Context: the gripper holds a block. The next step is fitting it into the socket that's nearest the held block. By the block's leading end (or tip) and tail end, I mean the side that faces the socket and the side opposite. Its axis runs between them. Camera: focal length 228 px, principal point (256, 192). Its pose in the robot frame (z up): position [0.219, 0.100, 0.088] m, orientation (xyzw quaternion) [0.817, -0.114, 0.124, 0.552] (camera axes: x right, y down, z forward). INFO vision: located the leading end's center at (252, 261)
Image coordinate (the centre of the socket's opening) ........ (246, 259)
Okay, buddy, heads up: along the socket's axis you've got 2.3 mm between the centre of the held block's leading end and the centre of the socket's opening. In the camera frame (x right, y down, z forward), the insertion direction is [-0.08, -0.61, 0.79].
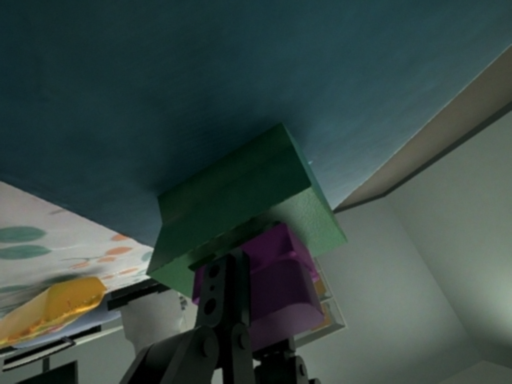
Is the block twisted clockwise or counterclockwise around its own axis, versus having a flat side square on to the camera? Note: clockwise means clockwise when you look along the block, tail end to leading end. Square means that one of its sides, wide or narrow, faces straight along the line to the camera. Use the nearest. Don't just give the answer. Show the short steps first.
Across its leading end, its midline runs from (211, 282) to (298, 237)
Square to the camera, that would run from (199, 268) to (303, 254)
So it's rolled about 30° counterclockwise
Answer: Counterclockwise
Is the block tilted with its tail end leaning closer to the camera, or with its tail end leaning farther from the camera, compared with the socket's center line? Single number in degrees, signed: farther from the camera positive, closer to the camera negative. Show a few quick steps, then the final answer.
Leading end at (252, 261)
30 mm back along its center line: (258, 311)
If it were straight, that would be at (256, 311)
The difference has a component of 0.5 px closer to the camera
At about 0.94 px/mm, that's 0.5 / 0.94 = 0.5 mm
Its tail end leans asin(0.5 / 30) = 1° that way, so its leading end points farther from the camera
Answer: -1
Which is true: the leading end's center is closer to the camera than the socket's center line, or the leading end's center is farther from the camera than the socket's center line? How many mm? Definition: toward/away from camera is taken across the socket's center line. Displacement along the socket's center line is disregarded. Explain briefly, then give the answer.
Leading end at (252, 261), socket at (246, 259)
Gap along the axis ≈ 2.3 mm
Pushed straight in, it lands at (251, 258)
Its miss has a component of 0.8 px closer to the camera
Scale that way ≈ 1.0 px/mm
Offset = 0.8 / 1.0 = 0.8 mm
Answer: Closer, 0.8 mm
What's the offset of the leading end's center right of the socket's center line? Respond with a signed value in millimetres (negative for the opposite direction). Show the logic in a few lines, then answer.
Leading end at (252, 261), socket at (246, 259)
Gap along the axis ≈ 2.3 mm
Pushed straight in, it lands at (251, 258)
Its miss has a component of 5.6 px right
Scale that way ≈ 1.63 px/mm
Offset = 5.6 / 1.63 = 3.4 mm
Answer: +3.4
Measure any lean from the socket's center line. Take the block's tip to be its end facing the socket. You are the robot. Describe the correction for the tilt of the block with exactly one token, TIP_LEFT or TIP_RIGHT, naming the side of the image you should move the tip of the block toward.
TIP_RIGHT
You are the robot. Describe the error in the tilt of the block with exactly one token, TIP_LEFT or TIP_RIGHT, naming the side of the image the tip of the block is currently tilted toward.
TIP_LEFT
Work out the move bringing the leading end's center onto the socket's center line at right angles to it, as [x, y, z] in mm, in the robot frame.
[-3.5, -0.4, -0.5]
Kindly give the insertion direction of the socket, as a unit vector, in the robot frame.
[0.18, -0.51, -0.84]
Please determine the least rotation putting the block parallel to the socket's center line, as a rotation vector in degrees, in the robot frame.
[1, -2, 1]
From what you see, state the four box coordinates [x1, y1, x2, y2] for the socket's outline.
[185, 219, 306, 289]
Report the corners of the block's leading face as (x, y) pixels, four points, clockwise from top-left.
(193, 271), (284, 221), (310, 251), (227, 292)
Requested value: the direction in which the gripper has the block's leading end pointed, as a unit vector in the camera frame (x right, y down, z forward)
[-0.11, -0.59, 0.80]
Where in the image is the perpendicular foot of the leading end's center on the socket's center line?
(246, 262)
